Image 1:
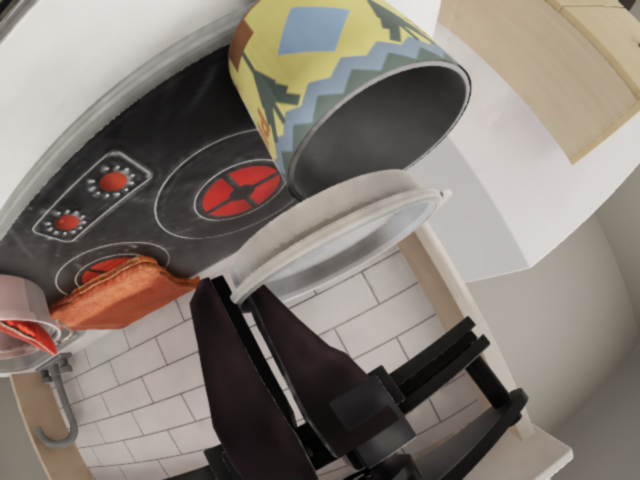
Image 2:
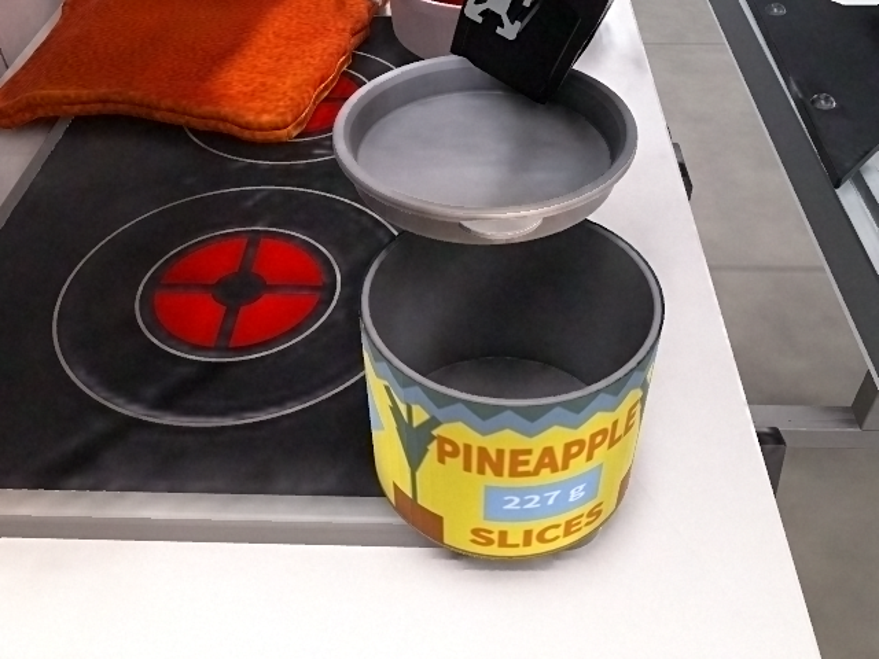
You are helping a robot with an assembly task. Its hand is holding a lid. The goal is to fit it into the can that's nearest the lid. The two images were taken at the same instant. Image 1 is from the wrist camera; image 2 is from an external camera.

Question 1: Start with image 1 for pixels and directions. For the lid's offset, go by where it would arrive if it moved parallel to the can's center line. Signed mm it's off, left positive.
28 mm
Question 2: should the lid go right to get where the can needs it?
yes
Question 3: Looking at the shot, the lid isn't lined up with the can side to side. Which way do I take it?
Right
